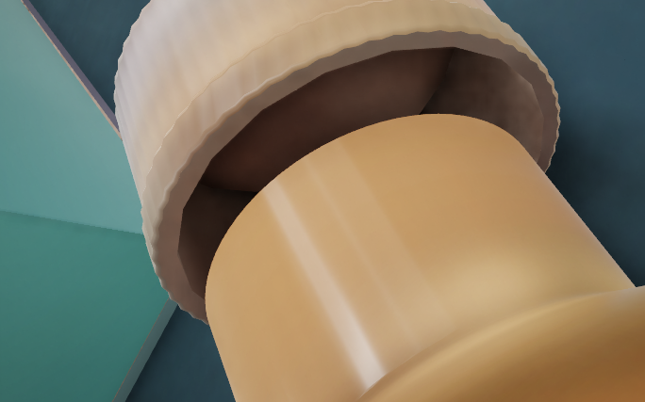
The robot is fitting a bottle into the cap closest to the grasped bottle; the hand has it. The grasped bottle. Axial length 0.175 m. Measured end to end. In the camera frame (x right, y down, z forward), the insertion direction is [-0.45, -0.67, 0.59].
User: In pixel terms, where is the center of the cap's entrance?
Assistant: [374, 200]
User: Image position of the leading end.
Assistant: [384, 257]
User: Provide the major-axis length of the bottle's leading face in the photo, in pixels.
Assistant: 362 px
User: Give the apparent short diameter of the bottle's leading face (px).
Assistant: 223 px
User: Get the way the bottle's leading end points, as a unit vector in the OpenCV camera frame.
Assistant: [-0.45, -0.60, 0.66]
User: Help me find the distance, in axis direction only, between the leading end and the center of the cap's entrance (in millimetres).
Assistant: 4 mm
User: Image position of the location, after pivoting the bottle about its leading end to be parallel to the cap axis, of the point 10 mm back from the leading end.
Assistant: [428, 341]
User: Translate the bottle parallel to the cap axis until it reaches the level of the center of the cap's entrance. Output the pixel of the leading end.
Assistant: [368, 226]
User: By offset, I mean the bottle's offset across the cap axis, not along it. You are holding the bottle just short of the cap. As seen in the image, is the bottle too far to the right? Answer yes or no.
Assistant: No
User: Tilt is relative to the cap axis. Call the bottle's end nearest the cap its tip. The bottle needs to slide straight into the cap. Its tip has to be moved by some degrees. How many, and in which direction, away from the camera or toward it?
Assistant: 6 degrees, toward the camera.
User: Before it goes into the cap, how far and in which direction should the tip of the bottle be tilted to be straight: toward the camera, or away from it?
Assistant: 6° toward the camera
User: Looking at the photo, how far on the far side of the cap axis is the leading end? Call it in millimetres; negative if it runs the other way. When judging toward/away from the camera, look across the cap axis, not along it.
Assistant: 3
